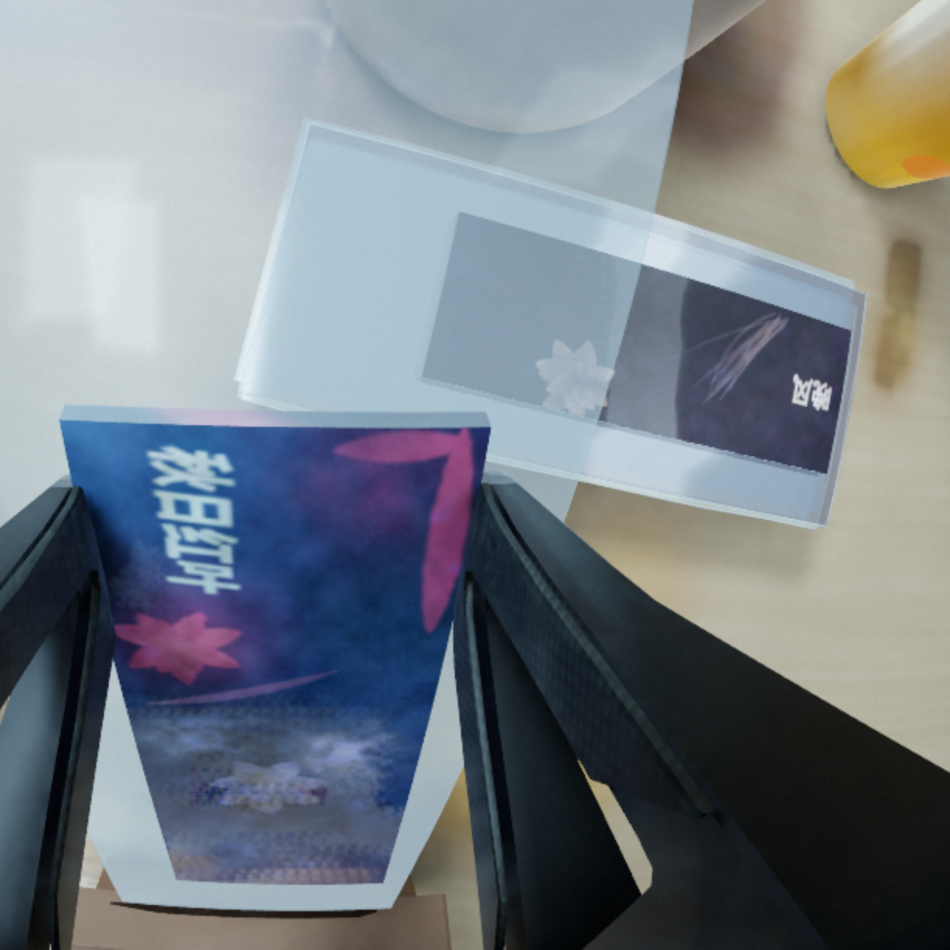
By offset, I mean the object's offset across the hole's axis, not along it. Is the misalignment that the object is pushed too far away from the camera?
No

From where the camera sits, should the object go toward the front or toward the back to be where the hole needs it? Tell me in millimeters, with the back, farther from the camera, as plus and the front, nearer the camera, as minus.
+2 mm

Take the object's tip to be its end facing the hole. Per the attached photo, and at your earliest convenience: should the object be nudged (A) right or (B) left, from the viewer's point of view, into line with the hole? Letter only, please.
B

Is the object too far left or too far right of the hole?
right
